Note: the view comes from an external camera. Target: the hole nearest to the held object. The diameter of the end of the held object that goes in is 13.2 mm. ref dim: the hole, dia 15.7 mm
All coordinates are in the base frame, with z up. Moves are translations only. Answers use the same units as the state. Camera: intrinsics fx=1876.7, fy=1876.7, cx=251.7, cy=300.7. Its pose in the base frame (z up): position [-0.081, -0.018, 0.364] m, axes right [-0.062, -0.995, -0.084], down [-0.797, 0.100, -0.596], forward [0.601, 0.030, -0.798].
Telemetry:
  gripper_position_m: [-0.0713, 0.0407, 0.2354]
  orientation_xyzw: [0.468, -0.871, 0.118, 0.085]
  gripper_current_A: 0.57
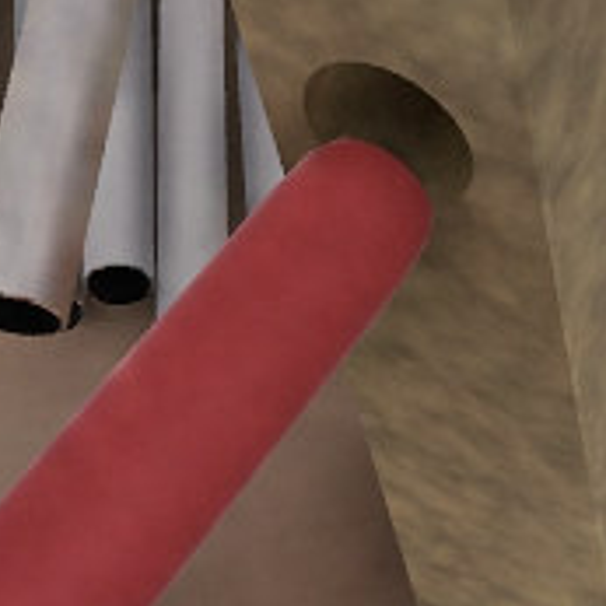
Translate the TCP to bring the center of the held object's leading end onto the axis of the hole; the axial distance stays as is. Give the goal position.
[-0.0716, 0.0403, 0.2409]
